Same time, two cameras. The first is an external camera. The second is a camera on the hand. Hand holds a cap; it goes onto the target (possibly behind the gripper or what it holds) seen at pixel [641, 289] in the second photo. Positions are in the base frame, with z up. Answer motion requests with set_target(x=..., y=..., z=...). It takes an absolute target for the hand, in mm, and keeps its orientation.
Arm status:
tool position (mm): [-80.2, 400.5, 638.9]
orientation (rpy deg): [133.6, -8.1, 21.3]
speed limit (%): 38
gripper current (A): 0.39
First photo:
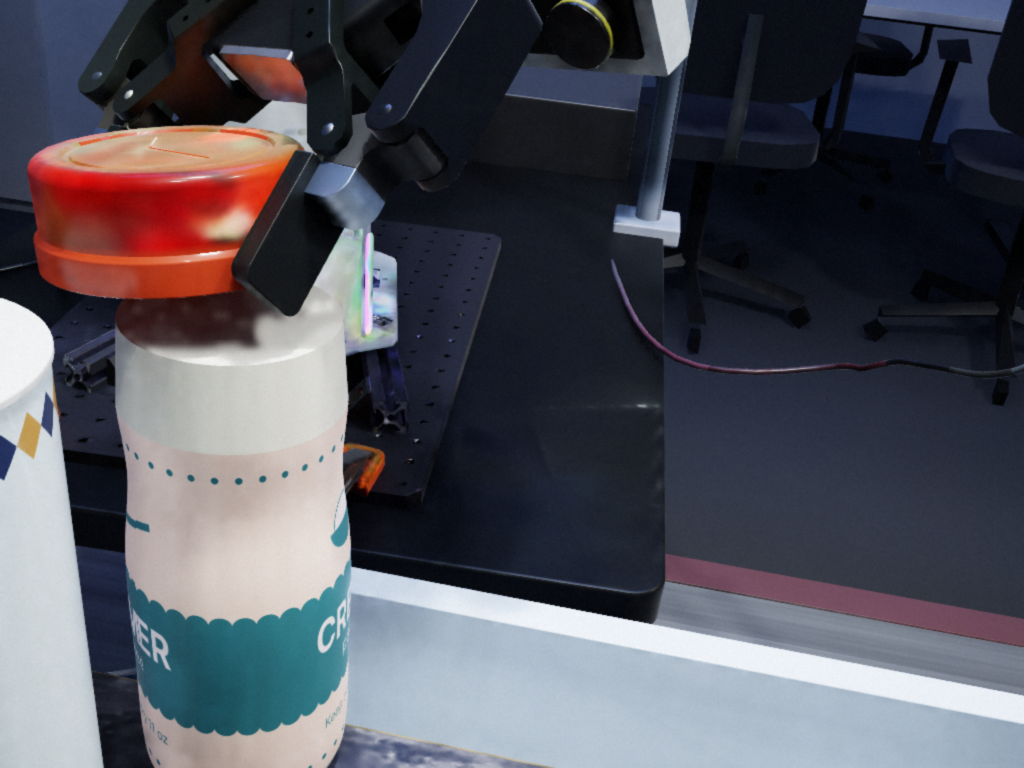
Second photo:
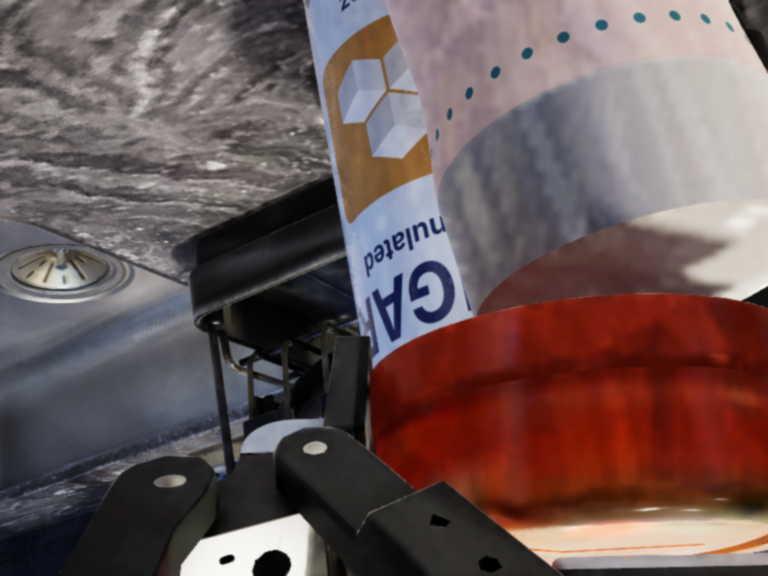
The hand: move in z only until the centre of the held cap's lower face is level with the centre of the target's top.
set_target(x=-80.2, y=400.5, z=625.9)
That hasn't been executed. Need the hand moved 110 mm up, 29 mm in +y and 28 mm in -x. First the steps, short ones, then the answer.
Now at [-80.2, 400.5, 638.9]
Move by [-28.0, 29.0, 110.0]
x: -80.2 - 28.0 = -108.2
y: 400.5 + 29.0 = 429.5
z: 638.9 + 110.0 = 748.9
So: set_target(x=-108.2, y=429.5, z=748.9)
